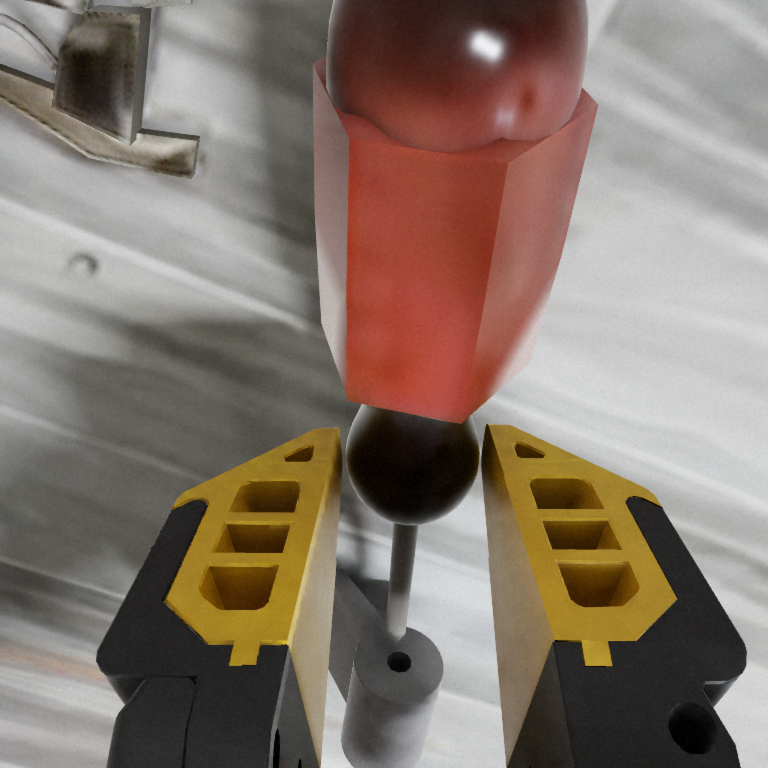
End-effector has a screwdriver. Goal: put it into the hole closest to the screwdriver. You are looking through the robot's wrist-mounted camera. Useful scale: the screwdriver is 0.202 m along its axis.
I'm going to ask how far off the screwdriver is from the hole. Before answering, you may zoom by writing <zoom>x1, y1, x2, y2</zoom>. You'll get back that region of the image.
<zoom>320, 580, 460, 720</zoom>
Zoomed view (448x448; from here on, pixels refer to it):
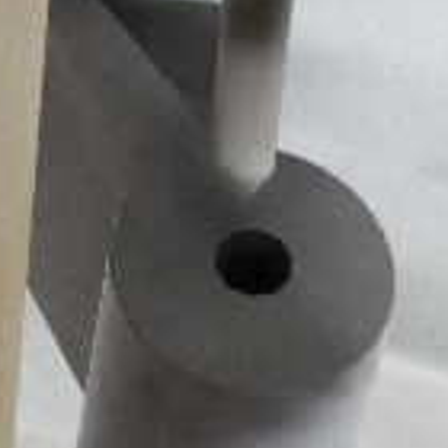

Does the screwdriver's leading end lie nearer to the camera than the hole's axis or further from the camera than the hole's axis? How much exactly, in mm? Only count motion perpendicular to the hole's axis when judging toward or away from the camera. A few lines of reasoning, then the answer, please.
Leading end at (239, 184), hole at (254, 262)
Gap along the axis ≈ 2.9 mm
Pushed straight in, it lands at (235, 203)
Its miss has a component of 53.3 px further from the camera
Scale that way ≈ 8.58 px/mm
Offset = 53.3 / 8.58 = 6.2 mm
Final answer: 6.2 mm further

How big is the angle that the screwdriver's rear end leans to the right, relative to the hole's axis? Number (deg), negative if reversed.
-2

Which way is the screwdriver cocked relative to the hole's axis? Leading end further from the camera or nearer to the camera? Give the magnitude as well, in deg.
16° further
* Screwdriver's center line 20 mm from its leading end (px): (250, 95)
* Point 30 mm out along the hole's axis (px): (300, 54)
